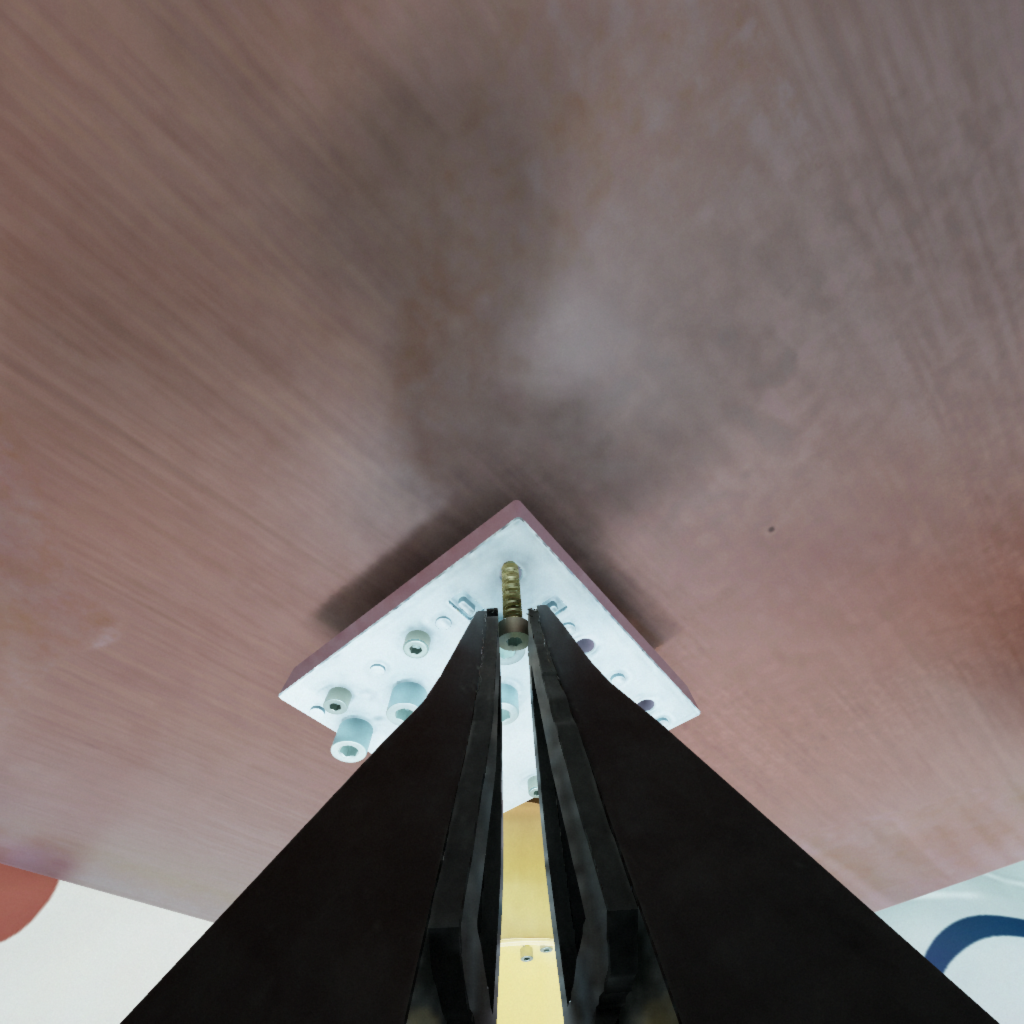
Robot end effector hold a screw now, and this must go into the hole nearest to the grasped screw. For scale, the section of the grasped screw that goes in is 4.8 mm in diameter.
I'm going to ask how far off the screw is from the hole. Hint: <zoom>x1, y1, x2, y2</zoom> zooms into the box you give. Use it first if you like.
<zoom>440, 490, 600, 650</zoom>
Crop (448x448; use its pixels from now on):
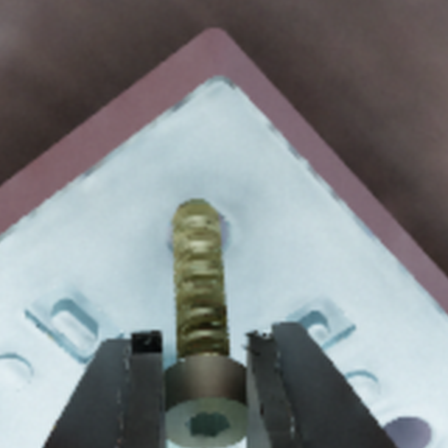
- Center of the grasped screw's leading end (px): (194, 209)
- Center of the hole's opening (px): (198, 235)
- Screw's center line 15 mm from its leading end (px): (201, 332)
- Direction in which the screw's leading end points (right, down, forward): [-0.05, -0.64, 0.77]
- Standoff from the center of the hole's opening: 4 mm
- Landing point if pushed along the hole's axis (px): (193, 188)

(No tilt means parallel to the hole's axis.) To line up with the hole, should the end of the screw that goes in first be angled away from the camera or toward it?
away

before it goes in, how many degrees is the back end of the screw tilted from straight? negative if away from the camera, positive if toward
-13°

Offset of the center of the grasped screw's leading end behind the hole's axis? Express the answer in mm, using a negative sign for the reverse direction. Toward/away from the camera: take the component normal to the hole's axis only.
-6

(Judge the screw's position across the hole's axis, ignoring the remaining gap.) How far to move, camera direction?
6 mm away from the camera.
